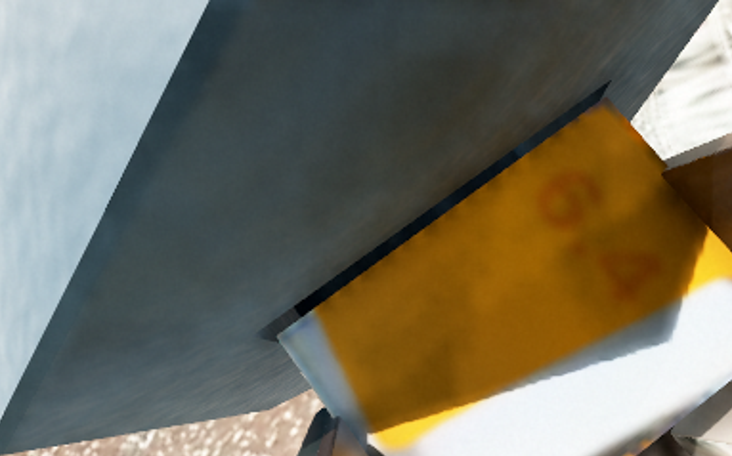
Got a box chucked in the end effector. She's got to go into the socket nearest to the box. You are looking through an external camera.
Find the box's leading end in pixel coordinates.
(445, 242)
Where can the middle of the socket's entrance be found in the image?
(441, 243)
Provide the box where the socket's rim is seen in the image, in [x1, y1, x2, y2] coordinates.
[251, 78, 612, 354]
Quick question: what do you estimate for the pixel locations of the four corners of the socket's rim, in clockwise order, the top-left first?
(251, 336), (612, 78), (548, 190), (326, 354)
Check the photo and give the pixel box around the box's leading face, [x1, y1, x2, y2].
[275, 95, 607, 343]
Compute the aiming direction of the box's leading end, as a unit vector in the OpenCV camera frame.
[-0.60, -0.79, 0.11]
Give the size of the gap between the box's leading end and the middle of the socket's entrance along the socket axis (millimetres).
1.0
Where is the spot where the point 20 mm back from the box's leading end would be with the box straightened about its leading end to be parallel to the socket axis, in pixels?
(531, 348)
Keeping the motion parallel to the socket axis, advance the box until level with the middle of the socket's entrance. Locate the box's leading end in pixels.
(441, 237)
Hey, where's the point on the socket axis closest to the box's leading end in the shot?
(445, 248)
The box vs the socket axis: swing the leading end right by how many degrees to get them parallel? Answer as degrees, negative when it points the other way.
-0.9
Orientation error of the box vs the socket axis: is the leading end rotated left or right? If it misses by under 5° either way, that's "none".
none
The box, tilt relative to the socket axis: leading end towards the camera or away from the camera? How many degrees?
2.4° towards
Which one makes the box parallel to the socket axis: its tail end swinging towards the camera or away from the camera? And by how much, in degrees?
2.4° towards
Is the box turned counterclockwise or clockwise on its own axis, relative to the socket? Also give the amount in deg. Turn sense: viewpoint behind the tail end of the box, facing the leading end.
2.3° counterclockwise
